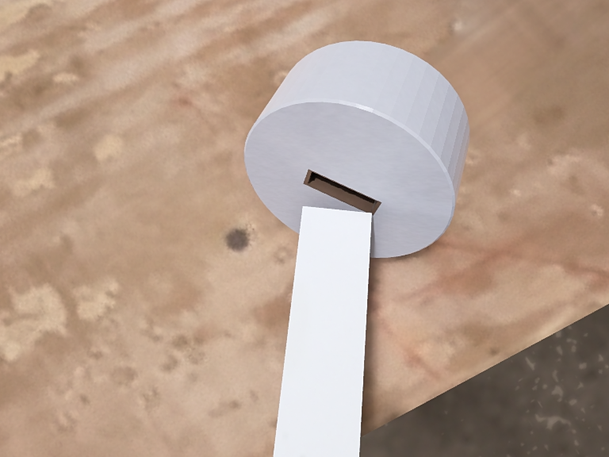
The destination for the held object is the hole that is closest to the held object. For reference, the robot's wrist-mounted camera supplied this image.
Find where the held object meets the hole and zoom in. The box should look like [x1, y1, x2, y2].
[100, 87, 470, 457]
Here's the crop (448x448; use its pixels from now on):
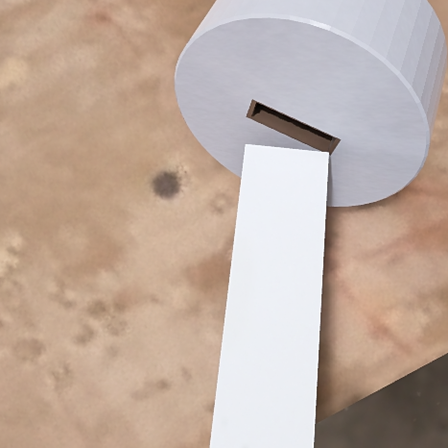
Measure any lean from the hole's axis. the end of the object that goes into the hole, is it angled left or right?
left
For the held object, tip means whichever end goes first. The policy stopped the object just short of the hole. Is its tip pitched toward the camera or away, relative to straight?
Its tip is pitched toward the camera.
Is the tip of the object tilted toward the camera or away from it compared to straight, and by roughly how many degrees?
Toward the camera, 12°
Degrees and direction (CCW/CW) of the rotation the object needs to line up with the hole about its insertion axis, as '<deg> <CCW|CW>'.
9 CW
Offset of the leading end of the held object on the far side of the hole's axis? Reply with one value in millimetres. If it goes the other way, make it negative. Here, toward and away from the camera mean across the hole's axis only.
+4.5
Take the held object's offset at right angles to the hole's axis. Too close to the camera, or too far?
Too far.
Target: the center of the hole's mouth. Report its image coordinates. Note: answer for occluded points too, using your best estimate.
[292, 127]
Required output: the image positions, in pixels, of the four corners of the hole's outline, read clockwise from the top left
[256, 102], [336, 138], [326, 152], [250, 117]
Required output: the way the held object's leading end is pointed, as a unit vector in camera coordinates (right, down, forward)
[0.11, -0.92, 0.37]
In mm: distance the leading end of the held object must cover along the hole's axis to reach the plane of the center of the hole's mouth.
4.7 mm
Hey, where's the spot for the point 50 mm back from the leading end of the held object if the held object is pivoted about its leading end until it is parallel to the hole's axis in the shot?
[208, 334]
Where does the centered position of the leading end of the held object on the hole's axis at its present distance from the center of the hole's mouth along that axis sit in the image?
[286, 141]
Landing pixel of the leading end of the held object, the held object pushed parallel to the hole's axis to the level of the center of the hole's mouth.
[291, 139]
